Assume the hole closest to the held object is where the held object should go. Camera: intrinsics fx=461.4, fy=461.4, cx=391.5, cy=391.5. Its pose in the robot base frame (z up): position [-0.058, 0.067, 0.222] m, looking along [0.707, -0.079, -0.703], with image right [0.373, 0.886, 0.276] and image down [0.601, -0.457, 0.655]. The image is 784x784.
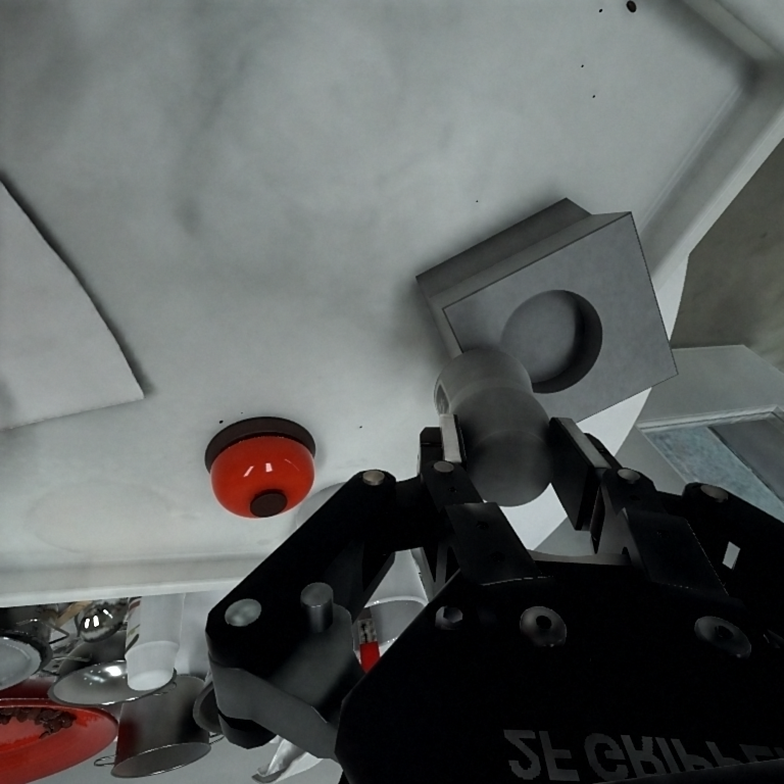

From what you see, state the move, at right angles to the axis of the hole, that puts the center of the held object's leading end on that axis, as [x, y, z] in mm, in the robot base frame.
[-4.9, 39.1, -2.4]
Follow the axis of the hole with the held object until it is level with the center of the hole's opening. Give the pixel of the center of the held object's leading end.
(479, 391)
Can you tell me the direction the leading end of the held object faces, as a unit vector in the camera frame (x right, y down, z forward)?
[0.05, -0.35, 0.93]
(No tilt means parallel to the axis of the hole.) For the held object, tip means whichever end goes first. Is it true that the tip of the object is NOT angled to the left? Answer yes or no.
yes
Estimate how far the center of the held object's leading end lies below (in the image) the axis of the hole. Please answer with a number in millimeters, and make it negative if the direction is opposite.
23
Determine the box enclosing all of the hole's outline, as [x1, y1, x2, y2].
[499, 290, 602, 393]
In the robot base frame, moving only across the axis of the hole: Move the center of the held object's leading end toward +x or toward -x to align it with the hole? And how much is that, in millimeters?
5 mm -x
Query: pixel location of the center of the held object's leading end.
(482, 395)
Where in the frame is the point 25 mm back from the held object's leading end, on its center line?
(490, 417)
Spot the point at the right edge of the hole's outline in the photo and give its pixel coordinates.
(602, 342)
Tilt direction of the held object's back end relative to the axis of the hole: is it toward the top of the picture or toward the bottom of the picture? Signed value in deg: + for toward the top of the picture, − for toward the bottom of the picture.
-2
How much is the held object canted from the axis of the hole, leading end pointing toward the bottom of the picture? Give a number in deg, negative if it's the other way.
-2
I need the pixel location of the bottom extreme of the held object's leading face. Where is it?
(479, 438)
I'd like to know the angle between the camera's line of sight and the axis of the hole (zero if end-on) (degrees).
27
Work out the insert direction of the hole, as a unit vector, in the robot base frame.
[0.45, 0.00, -0.90]
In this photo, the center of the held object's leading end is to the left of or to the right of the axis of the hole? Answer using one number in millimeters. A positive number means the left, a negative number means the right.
32
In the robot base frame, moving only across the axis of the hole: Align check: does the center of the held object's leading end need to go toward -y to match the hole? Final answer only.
no
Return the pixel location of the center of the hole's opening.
(551, 343)
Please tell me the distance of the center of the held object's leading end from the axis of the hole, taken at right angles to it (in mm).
39
